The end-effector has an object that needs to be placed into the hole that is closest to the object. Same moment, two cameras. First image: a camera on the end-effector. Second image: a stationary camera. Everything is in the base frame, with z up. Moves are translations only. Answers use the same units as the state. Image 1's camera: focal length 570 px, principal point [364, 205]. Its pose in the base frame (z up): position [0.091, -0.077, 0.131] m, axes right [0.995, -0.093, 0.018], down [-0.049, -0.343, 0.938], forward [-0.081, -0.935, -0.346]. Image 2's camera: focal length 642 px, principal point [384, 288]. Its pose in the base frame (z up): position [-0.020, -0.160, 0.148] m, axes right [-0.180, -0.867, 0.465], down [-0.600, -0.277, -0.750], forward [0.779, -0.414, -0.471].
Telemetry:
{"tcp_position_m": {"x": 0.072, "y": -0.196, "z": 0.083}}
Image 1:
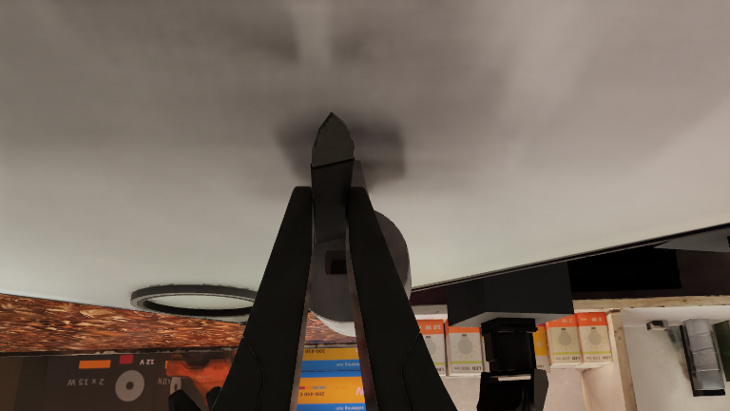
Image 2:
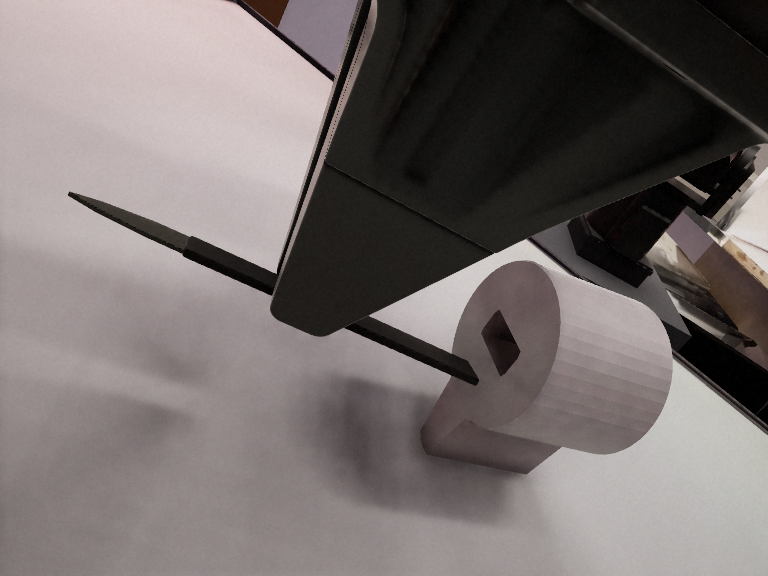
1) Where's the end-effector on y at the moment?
-0.196 m
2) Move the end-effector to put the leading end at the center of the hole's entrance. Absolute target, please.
{"x": 0.077, "y": -0.201, "z": 0.089}
